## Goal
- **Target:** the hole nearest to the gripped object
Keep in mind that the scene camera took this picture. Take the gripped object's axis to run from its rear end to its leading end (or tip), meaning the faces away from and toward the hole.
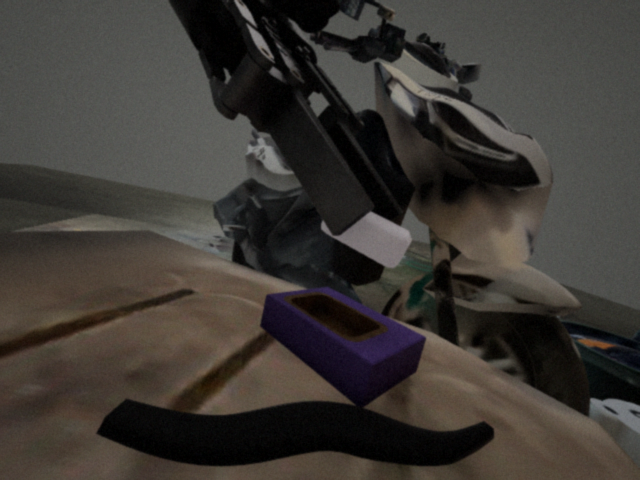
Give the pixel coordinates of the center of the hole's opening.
(334, 312)
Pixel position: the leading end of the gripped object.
(359, 245)
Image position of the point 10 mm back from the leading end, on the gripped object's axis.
(369, 227)
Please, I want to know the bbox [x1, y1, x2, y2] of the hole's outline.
[286, 293, 384, 339]
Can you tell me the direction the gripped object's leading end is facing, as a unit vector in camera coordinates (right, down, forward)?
[-0.40, 0.87, 0.30]
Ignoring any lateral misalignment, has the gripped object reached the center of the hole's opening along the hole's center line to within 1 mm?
no
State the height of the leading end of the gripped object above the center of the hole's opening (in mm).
33.8
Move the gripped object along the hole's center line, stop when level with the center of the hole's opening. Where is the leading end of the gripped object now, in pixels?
(344, 309)
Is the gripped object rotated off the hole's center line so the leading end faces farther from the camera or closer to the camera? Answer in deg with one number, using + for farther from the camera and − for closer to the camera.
+7
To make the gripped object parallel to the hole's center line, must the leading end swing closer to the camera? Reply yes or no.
yes
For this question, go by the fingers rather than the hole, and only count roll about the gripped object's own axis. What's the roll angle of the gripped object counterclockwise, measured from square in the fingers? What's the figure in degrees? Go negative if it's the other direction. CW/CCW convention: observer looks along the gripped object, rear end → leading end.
+15
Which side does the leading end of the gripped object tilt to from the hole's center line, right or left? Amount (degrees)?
13° left
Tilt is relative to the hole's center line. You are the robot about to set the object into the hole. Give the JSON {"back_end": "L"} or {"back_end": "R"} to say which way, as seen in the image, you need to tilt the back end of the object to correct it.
{"back_end": "L"}
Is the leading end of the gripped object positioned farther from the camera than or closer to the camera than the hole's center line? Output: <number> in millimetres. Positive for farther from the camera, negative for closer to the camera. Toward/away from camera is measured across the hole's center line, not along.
+7.1
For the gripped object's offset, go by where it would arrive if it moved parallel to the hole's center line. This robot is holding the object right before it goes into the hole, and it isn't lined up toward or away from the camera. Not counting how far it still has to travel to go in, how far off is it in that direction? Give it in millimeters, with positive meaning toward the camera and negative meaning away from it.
-7.1 mm
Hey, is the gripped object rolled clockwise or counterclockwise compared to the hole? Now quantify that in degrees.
24° counterclockwise
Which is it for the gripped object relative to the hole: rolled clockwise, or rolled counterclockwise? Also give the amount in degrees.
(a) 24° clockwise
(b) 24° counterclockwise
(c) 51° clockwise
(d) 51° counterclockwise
b
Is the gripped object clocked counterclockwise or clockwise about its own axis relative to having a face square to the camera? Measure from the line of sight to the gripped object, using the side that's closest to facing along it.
clockwise
